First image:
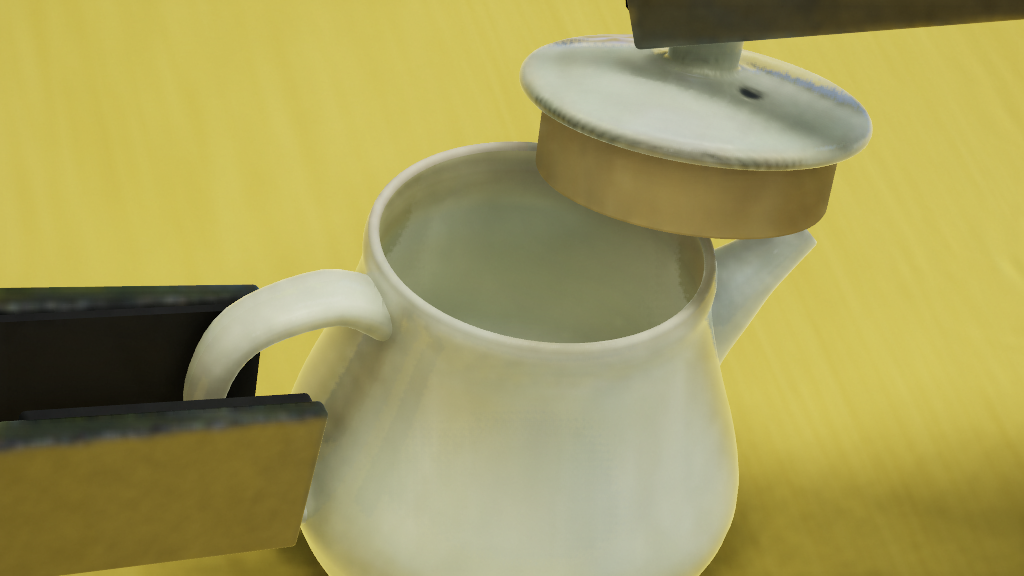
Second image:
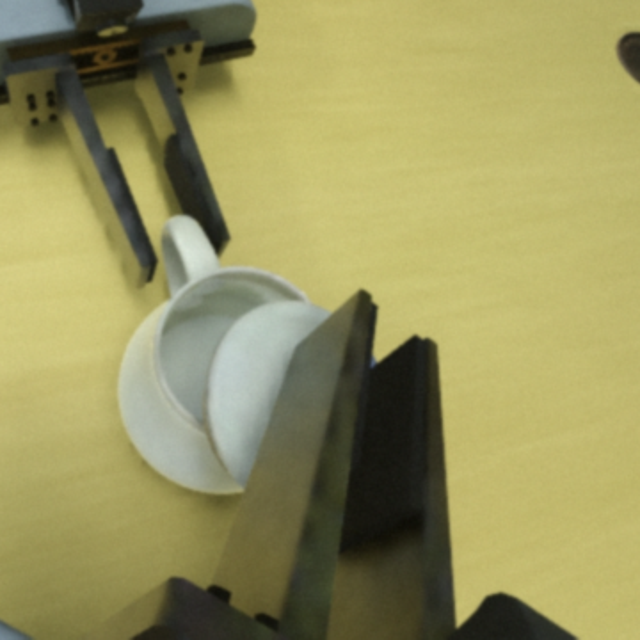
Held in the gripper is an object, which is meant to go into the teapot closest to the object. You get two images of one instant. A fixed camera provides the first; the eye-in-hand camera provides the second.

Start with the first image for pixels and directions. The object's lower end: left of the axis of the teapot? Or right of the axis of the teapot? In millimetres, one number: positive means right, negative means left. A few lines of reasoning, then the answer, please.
Lower end at (680, 184), teapot at (543, 239)
Gap along the axis ≈ 9.0 mm
Pushed straight in, it lands at (673, 225)
Its miss has a component of 125.9 px right
Scale that way ≈ 5.62 px/mm
Offset = 125.9 / 5.62 = 22.4 mm
So: +22.4
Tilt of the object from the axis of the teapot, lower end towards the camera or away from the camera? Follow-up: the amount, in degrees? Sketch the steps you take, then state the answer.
If it were straight, the object would be seen about 56° from end-on
It's seen about 71° from end-on
Its back end leans 71 - 56 = 15° away from the camera, so its lower end points towards the camera
So: Towards, 15°
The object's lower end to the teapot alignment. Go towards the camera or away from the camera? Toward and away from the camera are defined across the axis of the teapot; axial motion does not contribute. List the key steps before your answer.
The first image: lower end at (680, 184), teapot at (543, 239)
The second image: lower end at (278, 410), teapot at (245, 346)
Let g be the gap along the axis, d the offset away from the first image's camera, and s the offset to the right in the first image
s ≈ 22.4 mm
In the first image it looks 13.5 mm out along the axis: 0.81 g + 0.58 d - 0.01 s = 13.5
In the second image it looks 19.3 mm across the axis (right is positive): 0.91 d + 0.41 s = 19.3
Solving: g = 9.0 mm, d = 11.1 mm
So: Towards
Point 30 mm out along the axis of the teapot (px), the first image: (564, 98)
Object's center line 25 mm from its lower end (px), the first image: (704, 51)
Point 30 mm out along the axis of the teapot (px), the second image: (263, 316)
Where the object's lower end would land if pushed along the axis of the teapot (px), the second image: (272, 415)
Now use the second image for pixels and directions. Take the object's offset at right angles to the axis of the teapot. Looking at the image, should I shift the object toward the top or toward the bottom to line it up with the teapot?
Shift it toward the top of the image.
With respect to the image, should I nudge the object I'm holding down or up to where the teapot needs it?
up
